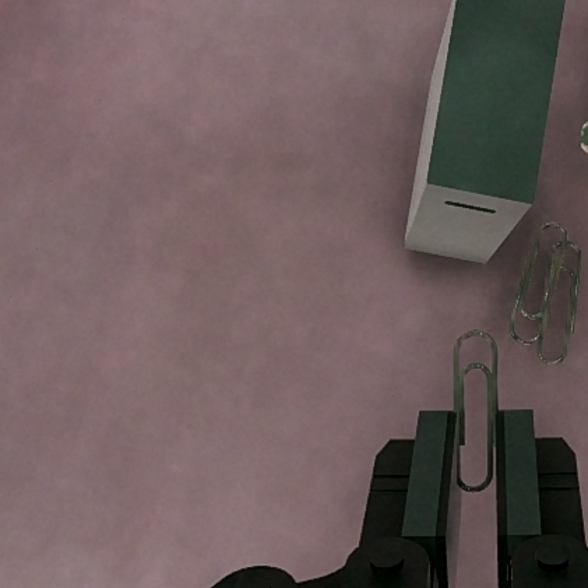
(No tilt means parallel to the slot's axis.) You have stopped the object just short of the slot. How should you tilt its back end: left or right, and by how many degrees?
Left, 9.1°
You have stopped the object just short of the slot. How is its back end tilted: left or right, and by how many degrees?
Right, 9.1°
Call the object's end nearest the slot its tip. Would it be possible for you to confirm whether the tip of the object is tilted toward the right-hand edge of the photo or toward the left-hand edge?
It is tilted toward the left-hand edge.
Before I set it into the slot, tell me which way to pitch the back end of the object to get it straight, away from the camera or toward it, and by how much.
Away from the camera by 3.6°
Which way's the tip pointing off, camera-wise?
Away from the camera.
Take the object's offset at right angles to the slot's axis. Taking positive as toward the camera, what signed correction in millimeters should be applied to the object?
-5 mm
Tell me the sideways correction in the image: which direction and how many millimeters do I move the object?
Left, 4 mm
